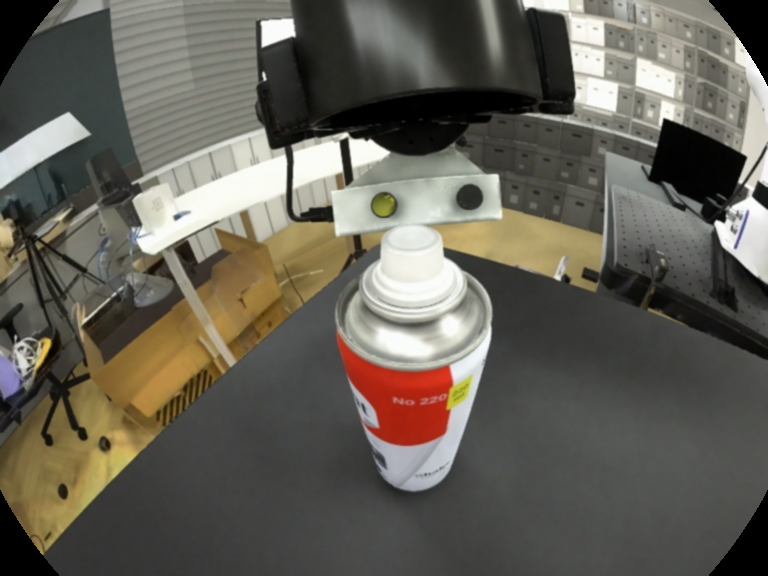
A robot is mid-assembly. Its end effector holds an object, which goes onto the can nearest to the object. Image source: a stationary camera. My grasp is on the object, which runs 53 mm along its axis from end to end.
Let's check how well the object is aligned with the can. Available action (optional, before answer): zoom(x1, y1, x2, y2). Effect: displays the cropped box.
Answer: zoom(290, 0, 650, 360)
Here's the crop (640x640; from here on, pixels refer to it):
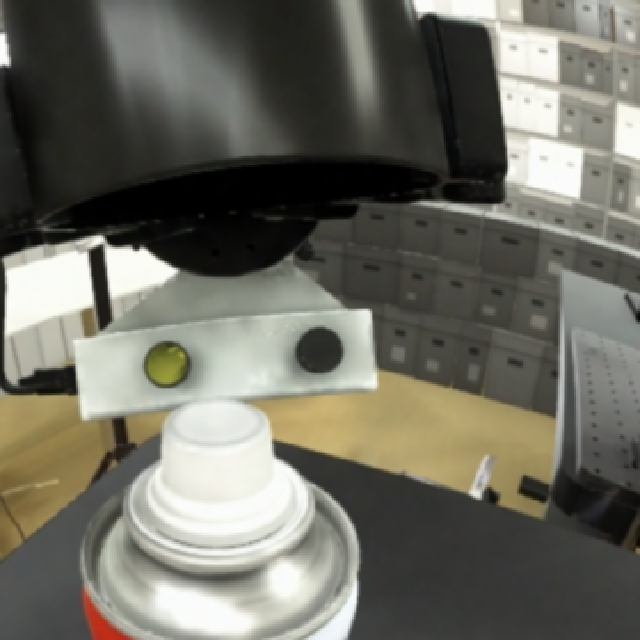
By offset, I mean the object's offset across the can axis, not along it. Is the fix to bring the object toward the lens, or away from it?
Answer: Toward the lens, 1 mm.
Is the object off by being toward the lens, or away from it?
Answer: Away from the lens, 1 mm.
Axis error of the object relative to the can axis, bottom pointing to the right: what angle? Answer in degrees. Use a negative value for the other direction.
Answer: 6
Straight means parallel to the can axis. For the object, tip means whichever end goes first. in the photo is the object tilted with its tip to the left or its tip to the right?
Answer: right
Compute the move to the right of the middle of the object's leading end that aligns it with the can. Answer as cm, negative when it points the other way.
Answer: -0.5
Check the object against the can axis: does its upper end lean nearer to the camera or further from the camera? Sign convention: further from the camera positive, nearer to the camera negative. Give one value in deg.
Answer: 11
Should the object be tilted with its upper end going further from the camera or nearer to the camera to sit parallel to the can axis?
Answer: Nearer
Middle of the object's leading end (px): (241, 196)
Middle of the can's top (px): (216, 420)
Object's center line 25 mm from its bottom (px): (210, 27)
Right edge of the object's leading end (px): (434, 188)
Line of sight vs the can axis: 61°
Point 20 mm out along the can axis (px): (210, 292)
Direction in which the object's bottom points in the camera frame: [0.16, 0.88, 0.45]
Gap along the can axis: 3.3 cm
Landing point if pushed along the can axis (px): (246, 417)
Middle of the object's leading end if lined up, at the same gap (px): (205, 198)
